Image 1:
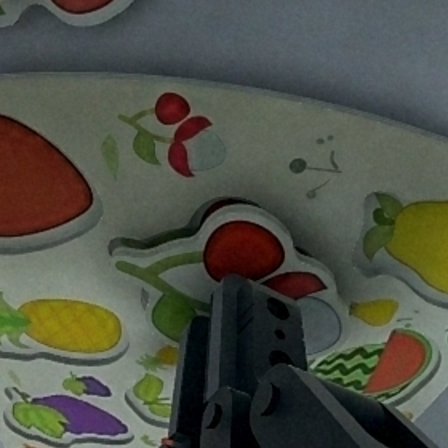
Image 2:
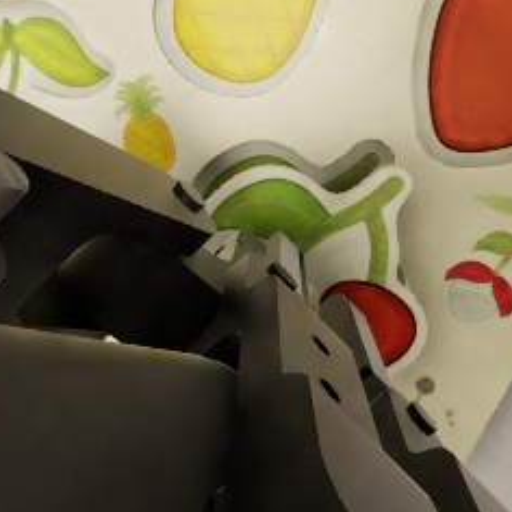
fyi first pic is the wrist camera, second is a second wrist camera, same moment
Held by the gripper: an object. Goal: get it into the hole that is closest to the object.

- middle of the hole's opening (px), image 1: (230, 289)
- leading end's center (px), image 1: (238, 300)
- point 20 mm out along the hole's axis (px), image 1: (230, 337)
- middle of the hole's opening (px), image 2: (263, 265)
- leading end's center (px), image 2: (274, 291)
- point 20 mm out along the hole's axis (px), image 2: (260, 294)
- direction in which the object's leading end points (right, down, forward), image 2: [0.12, -0.14, 0.98]
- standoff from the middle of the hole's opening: 8.5 mm
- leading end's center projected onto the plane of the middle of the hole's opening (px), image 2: (274, 279)
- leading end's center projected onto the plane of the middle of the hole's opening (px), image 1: (238, 281)
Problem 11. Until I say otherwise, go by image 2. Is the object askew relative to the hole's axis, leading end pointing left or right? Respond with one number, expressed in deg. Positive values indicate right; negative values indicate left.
1
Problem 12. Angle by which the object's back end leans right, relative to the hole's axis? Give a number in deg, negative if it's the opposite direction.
-1
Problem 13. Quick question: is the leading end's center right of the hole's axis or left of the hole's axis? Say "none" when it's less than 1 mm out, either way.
right
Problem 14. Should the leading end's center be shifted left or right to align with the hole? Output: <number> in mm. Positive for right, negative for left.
-2.9
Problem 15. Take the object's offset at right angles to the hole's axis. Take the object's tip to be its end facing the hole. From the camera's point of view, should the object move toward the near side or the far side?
Toward the near side.
